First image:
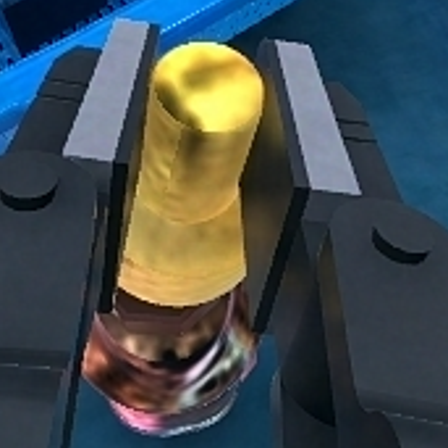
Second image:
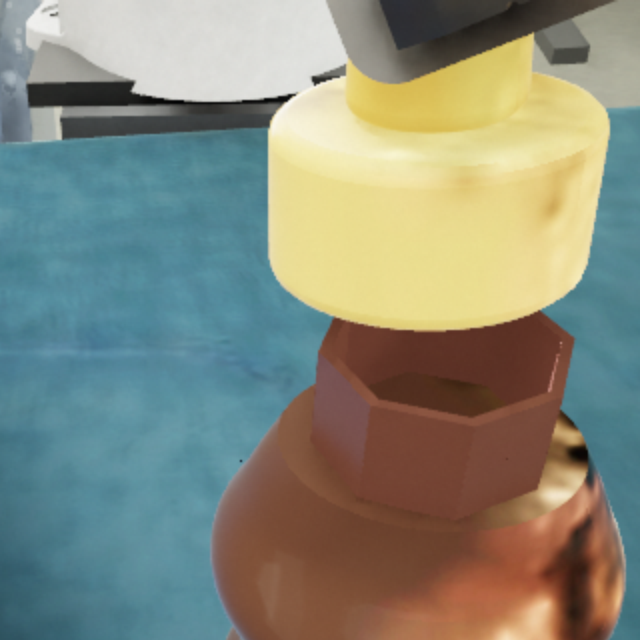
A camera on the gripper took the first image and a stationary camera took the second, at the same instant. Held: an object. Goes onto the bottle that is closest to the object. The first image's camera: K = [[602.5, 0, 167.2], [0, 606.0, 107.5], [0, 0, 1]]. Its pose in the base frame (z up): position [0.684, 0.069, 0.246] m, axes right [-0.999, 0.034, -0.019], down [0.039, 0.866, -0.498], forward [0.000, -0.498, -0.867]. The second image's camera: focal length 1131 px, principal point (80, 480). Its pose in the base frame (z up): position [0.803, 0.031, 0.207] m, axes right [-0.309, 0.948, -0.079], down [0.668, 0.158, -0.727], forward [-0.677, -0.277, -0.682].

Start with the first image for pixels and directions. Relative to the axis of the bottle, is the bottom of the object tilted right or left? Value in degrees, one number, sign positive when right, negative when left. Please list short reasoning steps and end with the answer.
Bottom at (173, 218)
30 mm back along its center line: (194, 140)
If it were straight, that would be at (171, 152)
The difference has a component of 23.5 px right
At about 6.38 px/mm, that's 23.5 / 6.38 = 3.7 mm
Its upper end leans asin(3.7 / 30) = 7° that way, so its bottom points left
Final answer: -7
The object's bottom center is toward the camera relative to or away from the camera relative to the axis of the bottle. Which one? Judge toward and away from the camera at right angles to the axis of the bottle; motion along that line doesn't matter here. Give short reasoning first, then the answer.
The first image: bottom at (173, 218), bottle at (157, 252)
The second image: bottom at (421, 264), bottle at (447, 344)
Let g be the gap along the axis, d the offset away from the first image's camera, and s the offset to the right in the first image
s ≈ 3.9 mm
In the first image it looks 6.2 mm out along the axis: 0.28 g + 0.96 d - 0.05 s = 6.2
In the second image it looks 8.9 mm out along the axis: 0.81 g - 0.03 d + 0.59 s = 8.9
Solving: g = 8.3 mm, d = 4.2 mm
Final answer: away
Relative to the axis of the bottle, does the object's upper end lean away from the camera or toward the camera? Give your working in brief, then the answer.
If it were straight, the object would be seen about 20° from end-on
It's seen about 24° from end-on
Its upper end leans 24 - 20 = 4° away from the camera, so its bottom points toward the camera
Final answer: away
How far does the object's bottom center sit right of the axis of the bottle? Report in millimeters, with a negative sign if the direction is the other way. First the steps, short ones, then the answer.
Bottom at (173, 218), bottle at (157, 252)
Gap along the axis ≈ 8.3 mm
Pushed straight on, it lands at (174, 231)
Its miss has a component of 18.6 px right
Scale that way ≈ 4.79 px/mm
Offset = 18.6 / 4.79 = 3.9 mm
Final answer: 3.9
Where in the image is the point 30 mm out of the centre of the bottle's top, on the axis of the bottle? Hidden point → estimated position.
(150, 199)
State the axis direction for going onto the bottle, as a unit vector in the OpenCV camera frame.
[0.02, 0.50, 0.87]
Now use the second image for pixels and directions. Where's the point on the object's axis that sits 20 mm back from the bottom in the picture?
(435, 92)
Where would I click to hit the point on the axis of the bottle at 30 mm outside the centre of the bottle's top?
(489, 104)
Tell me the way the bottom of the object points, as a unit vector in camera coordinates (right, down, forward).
[0.10, 0.81, 0.58]
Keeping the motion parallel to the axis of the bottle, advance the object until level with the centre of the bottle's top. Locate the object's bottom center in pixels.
(413, 322)
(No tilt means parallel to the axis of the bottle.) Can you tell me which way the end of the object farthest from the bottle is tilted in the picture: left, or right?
Left
